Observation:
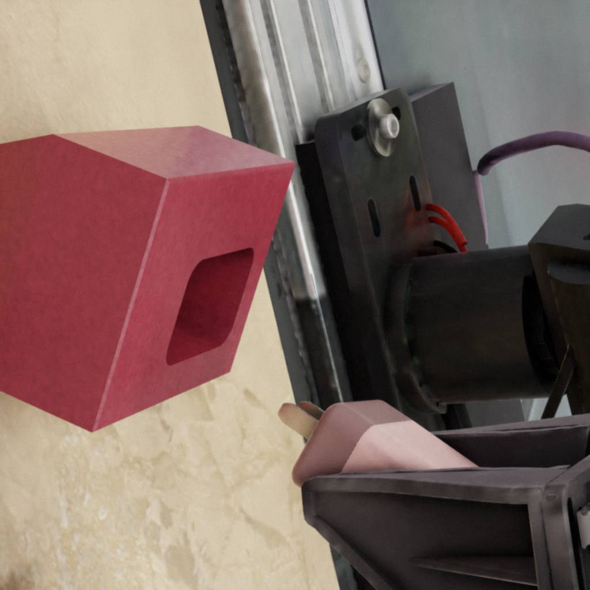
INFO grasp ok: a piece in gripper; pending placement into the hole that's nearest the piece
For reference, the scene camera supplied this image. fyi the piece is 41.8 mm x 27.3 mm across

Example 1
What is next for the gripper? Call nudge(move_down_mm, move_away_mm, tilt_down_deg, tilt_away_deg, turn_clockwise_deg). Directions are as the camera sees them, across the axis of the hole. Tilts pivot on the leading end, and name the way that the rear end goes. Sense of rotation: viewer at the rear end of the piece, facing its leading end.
nudge(-18.4, -25.9, -10, 5, -7)
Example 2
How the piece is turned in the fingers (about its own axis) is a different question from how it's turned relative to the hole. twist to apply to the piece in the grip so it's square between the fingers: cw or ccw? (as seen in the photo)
ccw
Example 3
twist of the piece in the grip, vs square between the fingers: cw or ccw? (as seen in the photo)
cw
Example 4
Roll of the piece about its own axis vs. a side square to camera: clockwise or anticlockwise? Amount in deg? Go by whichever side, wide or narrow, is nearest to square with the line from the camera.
Anticlockwise, 15 degrees
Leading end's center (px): (289, 407)
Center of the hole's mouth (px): (211, 304)
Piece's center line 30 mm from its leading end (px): (371, 463)
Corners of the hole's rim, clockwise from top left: (193, 261), (258, 245), (227, 343), (161, 369)
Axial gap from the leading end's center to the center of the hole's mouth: 0.0258 m
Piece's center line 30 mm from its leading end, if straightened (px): (382, 446)
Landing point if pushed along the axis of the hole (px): (213, 374)
